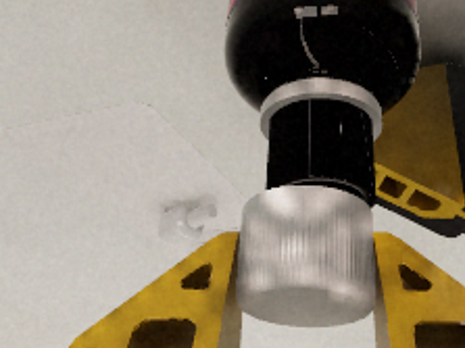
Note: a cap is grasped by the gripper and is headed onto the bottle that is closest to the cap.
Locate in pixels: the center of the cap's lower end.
(307, 214)
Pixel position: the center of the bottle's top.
(320, 200)
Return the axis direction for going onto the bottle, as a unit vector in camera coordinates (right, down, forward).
[0.04, -0.81, 0.58]
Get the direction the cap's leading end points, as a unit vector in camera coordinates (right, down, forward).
[0.04, -0.80, 0.60]
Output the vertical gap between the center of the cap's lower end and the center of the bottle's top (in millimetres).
2.3
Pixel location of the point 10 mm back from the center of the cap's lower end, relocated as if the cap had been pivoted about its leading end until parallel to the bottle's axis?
(306, 261)
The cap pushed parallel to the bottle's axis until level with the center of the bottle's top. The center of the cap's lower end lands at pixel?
(307, 204)
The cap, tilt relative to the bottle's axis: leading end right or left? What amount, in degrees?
0°
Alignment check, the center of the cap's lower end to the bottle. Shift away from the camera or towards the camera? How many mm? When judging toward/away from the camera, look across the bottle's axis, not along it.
2.3 mm towards
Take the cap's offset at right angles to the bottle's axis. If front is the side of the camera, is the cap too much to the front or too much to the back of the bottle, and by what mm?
Too much to the back, 2.3 mm.
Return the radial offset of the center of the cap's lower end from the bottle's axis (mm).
3.6
